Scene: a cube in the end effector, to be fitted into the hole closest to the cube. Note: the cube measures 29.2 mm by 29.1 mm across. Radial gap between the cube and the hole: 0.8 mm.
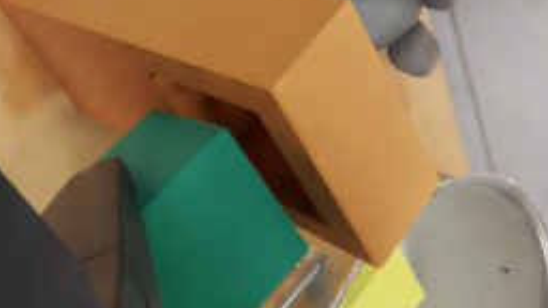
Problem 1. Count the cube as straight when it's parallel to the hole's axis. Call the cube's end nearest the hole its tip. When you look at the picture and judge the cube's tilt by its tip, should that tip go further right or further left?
The tip should go further left.

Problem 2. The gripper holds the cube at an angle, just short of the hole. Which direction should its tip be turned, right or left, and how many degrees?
Left, 4 degrees

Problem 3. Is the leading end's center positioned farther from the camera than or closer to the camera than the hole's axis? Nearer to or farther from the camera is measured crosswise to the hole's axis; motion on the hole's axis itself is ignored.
farther

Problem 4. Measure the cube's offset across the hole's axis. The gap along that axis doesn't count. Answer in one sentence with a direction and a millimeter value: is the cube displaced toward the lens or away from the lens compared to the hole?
It is displaced 6.7 mm away from the lens.

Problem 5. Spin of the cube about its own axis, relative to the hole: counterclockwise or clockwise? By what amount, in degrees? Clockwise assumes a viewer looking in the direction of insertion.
counterclockwise, 13°

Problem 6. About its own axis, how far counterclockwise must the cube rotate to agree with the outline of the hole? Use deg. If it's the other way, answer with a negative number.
-13

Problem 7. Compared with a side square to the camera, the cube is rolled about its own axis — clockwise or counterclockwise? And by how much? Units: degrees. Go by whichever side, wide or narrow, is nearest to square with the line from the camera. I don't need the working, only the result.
clockwise, 30°

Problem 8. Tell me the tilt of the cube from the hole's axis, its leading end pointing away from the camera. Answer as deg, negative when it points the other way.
1

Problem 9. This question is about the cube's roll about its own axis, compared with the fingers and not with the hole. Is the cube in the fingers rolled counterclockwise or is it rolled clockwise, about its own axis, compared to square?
counterclockwise

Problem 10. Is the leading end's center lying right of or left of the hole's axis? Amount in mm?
right, 2.1 mm
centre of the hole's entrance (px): (234,146)
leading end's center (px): (227,173)
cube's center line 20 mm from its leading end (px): (154,247)
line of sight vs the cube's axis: 74°
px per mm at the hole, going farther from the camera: 1.6
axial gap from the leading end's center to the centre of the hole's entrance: 3.0 mm
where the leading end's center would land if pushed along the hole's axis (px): (236,161)
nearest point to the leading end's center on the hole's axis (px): (224,157)
